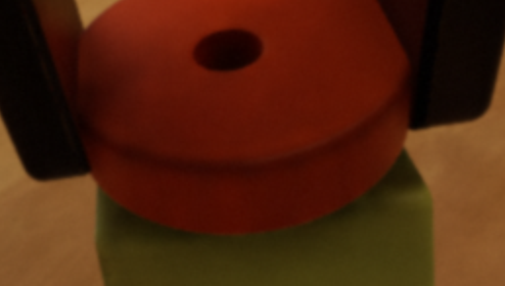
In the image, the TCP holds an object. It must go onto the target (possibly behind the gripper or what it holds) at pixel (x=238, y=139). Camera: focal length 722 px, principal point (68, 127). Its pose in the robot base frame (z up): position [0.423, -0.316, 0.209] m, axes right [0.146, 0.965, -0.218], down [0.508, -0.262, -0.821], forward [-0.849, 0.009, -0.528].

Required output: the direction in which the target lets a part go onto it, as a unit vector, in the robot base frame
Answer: [0.00, 0.00, -1.00]
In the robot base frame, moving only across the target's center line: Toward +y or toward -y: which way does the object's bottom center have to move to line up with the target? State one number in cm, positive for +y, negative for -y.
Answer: 0.00
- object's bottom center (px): (235, 117)
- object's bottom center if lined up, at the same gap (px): (236, 118)
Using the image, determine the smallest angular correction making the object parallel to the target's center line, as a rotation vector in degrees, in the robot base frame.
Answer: [-2, -7, 0]
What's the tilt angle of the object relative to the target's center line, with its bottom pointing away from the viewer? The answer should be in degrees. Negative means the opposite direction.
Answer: 8
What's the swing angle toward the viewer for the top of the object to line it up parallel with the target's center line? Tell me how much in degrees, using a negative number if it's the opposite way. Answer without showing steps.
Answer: -8
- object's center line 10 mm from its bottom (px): (226, 46)
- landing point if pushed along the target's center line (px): (237, 138)
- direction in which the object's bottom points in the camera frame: [0.23, 0.74, 0.63]
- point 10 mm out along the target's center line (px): (230, 65)
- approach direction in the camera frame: [0.22, 0.82, 0.53]
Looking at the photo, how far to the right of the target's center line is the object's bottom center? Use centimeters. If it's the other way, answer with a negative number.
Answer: -0.01
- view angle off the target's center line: 55 degrees
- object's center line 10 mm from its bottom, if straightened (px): (226, 40)
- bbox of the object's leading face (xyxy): [81, 26, 409, 240]
